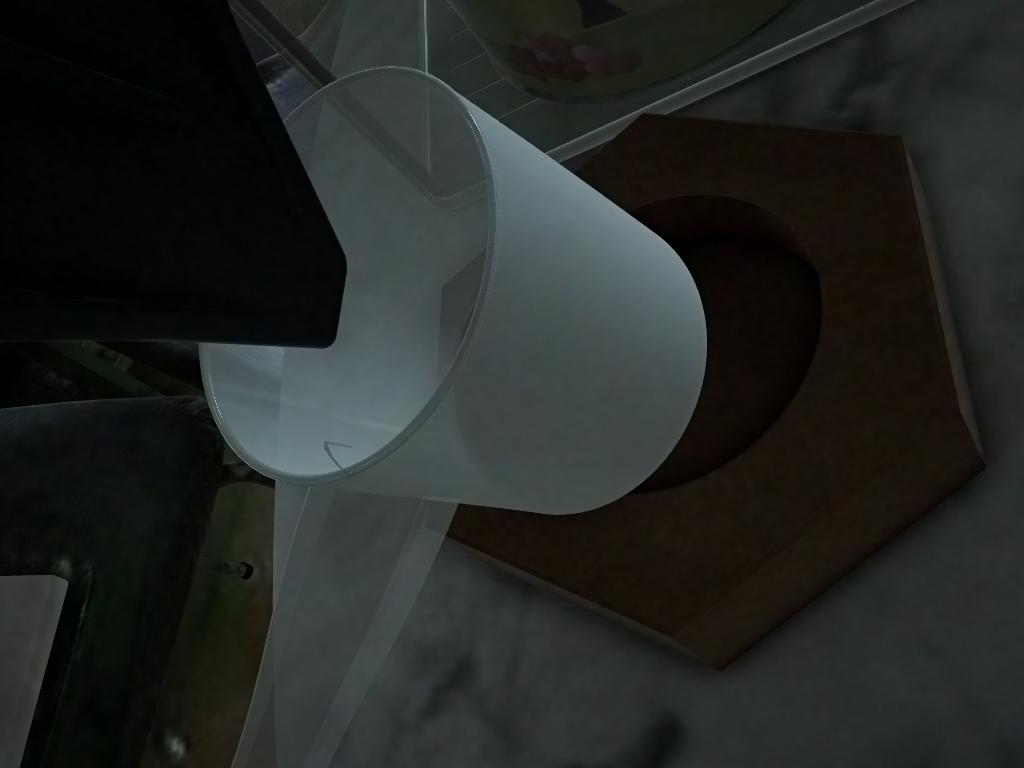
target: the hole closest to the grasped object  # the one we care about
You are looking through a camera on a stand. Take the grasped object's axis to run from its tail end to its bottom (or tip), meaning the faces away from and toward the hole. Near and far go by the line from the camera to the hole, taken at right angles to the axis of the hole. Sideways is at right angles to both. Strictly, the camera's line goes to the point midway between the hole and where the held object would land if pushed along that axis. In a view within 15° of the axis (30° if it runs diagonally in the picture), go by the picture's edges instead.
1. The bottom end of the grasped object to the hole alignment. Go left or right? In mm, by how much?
right, 11.2 mm
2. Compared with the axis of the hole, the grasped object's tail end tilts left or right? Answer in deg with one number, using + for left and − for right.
13
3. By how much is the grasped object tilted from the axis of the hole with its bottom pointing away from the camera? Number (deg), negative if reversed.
7
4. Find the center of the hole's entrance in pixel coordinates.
[653, 336]
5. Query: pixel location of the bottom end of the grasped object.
[574, 364]
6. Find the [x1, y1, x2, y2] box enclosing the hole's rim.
[509, 195, 821, 493]
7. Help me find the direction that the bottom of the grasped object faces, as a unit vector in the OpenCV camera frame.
[0.59, 0.20, 0.78]
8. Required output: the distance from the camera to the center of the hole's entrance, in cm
16.1 cm
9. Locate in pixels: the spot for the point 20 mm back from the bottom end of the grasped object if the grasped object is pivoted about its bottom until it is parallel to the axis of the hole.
[503, 294]
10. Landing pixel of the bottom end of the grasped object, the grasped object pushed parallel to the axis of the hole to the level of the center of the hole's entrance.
[593, 383]
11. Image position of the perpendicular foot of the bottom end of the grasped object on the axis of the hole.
[636, 315]
